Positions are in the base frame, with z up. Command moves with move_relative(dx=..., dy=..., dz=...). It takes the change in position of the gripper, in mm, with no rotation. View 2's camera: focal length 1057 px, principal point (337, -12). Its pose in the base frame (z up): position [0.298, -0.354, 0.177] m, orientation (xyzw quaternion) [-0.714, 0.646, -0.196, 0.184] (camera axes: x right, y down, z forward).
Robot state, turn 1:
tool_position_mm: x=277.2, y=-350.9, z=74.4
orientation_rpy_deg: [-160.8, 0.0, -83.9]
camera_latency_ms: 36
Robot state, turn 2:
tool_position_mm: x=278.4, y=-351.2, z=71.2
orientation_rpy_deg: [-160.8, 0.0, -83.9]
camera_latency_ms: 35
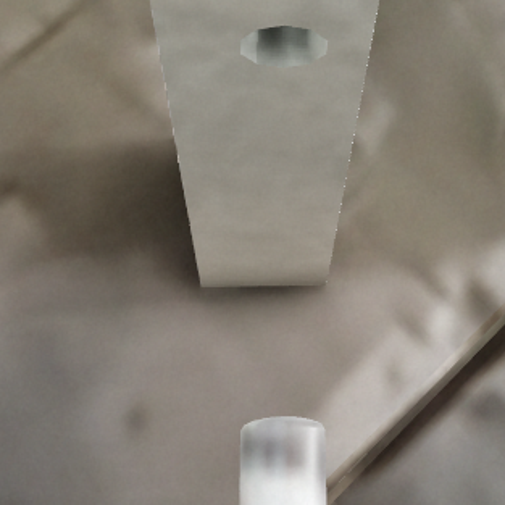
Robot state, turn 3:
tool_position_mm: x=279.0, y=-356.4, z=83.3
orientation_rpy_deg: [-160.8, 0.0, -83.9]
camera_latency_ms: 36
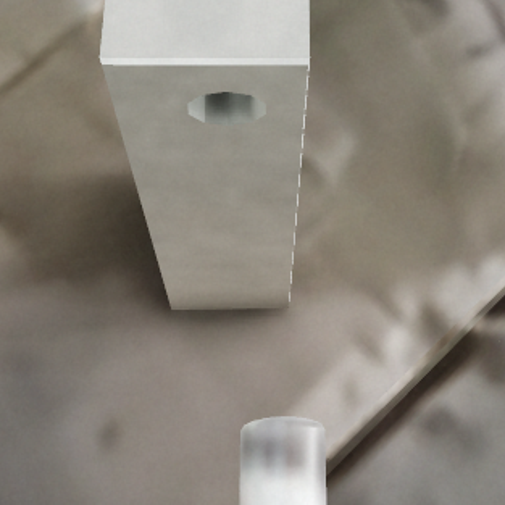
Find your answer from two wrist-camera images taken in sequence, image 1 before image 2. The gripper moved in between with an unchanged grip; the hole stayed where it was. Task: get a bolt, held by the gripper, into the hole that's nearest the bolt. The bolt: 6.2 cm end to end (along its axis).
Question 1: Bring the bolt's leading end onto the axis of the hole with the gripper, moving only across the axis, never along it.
move_relative(dx=-0.6, dy=5.0, dz=-5.5)

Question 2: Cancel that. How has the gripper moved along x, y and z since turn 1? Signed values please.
x=1.8, y=-5.5, z=8.9
